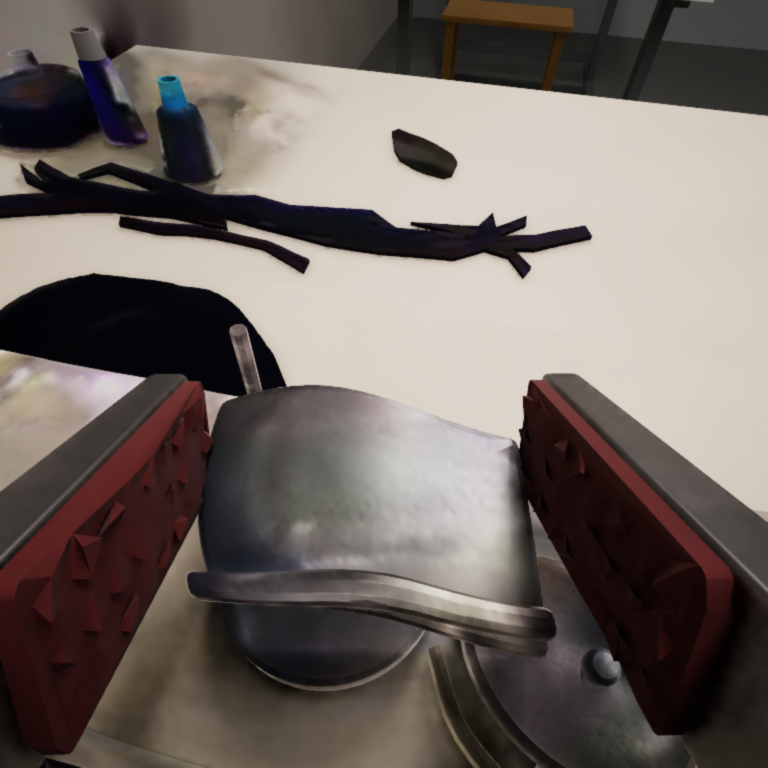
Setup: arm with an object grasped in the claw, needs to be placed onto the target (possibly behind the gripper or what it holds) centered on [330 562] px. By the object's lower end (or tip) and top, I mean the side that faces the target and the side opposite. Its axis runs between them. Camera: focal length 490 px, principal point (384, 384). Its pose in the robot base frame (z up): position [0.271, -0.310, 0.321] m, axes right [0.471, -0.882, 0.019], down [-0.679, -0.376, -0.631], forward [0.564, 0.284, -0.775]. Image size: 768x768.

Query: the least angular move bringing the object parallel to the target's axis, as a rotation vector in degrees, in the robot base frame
[-8, 14, 0]
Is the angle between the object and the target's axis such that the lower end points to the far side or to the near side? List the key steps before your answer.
If it were straight, the object would be seen about 26° from end-on
It's seen about 10° from end-on
Its top leans 26 - 10 = 16° to the near side, so its lower end points to the far side
Answer: far side
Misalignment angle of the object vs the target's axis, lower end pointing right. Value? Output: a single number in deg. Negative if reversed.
1
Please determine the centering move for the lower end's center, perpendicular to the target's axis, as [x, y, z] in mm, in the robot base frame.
[-3.8, 7.0, 0.0]
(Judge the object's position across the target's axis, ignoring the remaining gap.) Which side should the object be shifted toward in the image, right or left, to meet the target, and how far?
Left, 7.9 mm
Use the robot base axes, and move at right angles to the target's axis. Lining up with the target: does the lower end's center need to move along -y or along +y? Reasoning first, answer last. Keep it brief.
Move right ≈ -7.9 mm, along [0.58, -0.81, 0.00]
Move to the far side ≈ 1.0 mm, along [0.81, 0.58, 0.00]
y: -7.9 × -0.81 + 1.0 × 0.58 = 7.0 mm
Answer: +y
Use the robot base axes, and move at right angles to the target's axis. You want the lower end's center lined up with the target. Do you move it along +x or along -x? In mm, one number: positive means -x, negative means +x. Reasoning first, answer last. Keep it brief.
Move right ≈ -7.9 mm, along [0.58, -0.81, 0.00]
Move to the far side ≈ 1.0 mm, along [0.81, 0.58, 0.00]
x: -7.9 × 0.58 + 1.0 × 0.81 = -3.8 mm
Answer: 3.8
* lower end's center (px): (373, 500)
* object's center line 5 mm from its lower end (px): (373, 494)
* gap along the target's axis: 26.1 mm
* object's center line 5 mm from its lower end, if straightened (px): (373, 484)
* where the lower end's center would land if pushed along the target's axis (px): (373, 563)
